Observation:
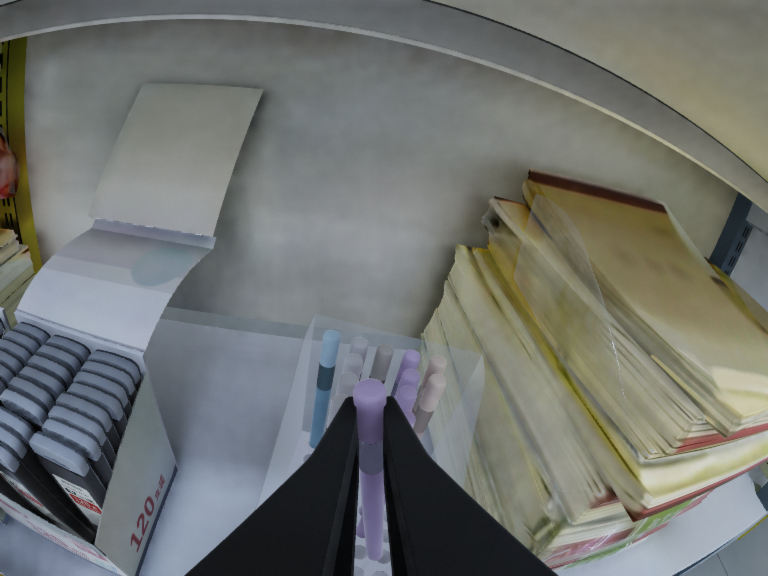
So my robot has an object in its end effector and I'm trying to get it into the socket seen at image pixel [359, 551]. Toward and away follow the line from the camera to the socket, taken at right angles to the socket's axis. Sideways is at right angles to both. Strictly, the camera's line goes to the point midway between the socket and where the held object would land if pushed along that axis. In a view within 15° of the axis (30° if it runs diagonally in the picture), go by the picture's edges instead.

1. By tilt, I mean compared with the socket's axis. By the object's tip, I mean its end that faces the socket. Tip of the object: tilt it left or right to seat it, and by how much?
Left by 10°
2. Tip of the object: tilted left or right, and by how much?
Right by 10°
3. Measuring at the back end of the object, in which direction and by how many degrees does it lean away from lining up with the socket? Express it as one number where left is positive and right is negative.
+10°
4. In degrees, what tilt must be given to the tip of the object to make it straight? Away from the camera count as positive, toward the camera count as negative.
-6°
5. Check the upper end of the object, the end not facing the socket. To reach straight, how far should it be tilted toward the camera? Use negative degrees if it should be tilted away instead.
-6°
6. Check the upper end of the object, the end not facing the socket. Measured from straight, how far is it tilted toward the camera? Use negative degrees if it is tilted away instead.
6°
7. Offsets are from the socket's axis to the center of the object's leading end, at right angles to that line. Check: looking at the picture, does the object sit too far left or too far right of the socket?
Too far right
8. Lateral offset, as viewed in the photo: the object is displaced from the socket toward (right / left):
Right
